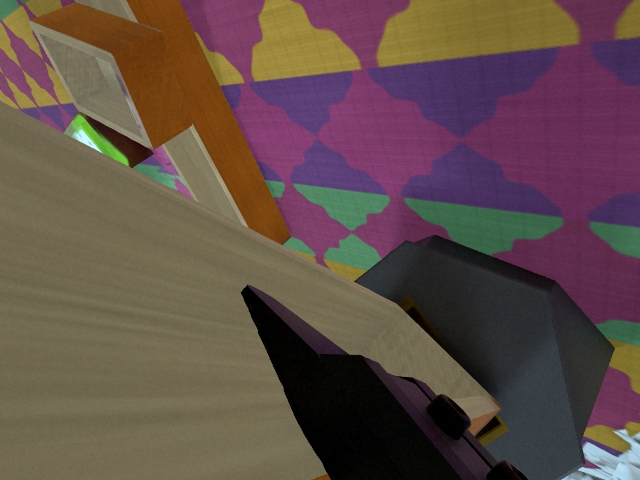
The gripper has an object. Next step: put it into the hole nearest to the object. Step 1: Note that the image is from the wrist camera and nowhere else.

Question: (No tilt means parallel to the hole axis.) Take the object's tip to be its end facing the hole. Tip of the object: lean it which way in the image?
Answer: Left
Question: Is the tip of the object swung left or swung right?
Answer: It's swung right.
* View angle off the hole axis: 13 degrees
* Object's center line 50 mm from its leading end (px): [391, 374]
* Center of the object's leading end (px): [421, 376]
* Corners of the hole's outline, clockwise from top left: [356, 341], [410, 301], [502, 425], [437, 467]
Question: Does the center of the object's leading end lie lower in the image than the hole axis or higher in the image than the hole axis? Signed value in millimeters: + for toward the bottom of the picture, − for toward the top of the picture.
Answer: -1.7
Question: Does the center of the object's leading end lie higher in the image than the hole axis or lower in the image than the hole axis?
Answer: Higher
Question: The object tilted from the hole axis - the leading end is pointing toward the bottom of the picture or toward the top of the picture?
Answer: Down
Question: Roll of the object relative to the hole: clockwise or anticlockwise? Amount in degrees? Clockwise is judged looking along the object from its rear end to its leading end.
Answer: Anticlockwise, 10 degrees
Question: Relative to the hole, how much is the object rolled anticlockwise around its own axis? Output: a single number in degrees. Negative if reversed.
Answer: 10
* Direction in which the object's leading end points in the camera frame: [0.47, 0.29, 0.84]
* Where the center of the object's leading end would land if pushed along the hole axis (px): [422, 376]
